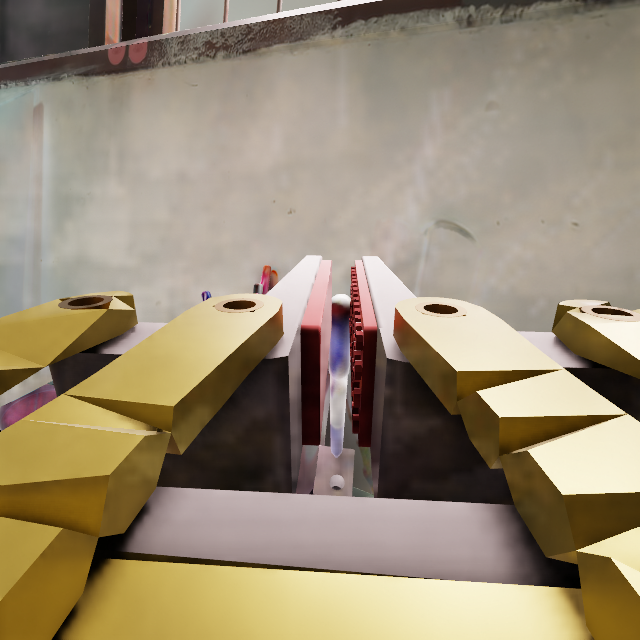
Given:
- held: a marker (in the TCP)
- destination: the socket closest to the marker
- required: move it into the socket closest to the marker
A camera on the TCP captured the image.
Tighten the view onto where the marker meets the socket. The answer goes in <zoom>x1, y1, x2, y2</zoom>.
<zoom>290, 420, 390, 520</zoom>
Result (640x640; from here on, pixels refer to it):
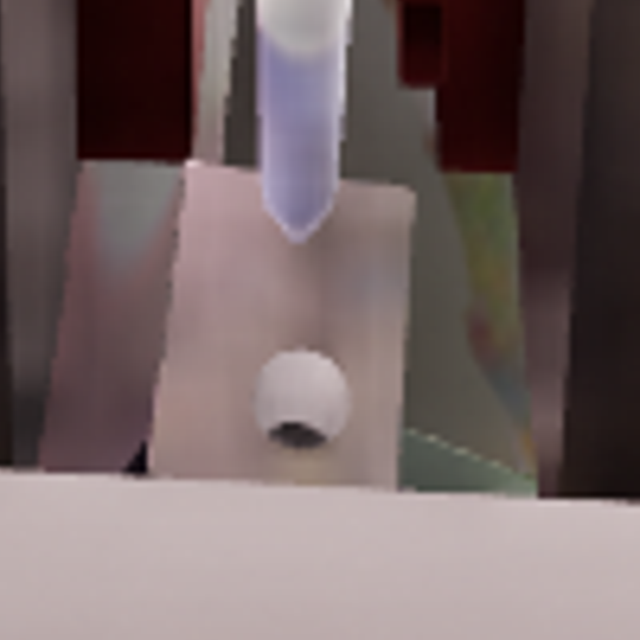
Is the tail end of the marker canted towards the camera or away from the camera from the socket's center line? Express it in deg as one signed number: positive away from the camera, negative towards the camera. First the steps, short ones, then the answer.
If it were straight, the marker would be seen about 23° from end-on
It's seen about 17° from end-on
Its tail end leans 23 - 17 = 6° towards the camera, so its leading end points away from the camera
Final answer: -6
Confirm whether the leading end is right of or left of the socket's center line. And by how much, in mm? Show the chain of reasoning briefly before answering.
Leading end at (297, 235), socket at (300, 399)
Gap along the axis ≈ 34.9 mm
Pushed straight in, it lands at (286, 369)
Its miss has a component of 16.4 px left
Scale that way ≈ 9.36 px/mm
Offset = 16.4 / 9.36 = 1.8 mm
Final answer: 1.8 mm left
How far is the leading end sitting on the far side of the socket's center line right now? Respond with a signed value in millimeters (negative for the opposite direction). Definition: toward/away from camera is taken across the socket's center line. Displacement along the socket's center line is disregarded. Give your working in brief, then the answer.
Leading end at (297, 235), socket at (300, 399)
Gap along the axis ≈ 34.9 mm
Pushed straight in, it lands at (286, 369)
Its miss has a component of 27.7 px away from the camera
Scale that way ≈ 9.52 px/mm
Offset = 27.7 / 9.52 = 2.9 mm
Final answer: 2.9
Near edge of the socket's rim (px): (296, 450)
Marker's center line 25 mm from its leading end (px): (299, 149)
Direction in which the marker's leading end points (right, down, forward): [0.03, 0.60, 0.80]
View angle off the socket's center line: 20°
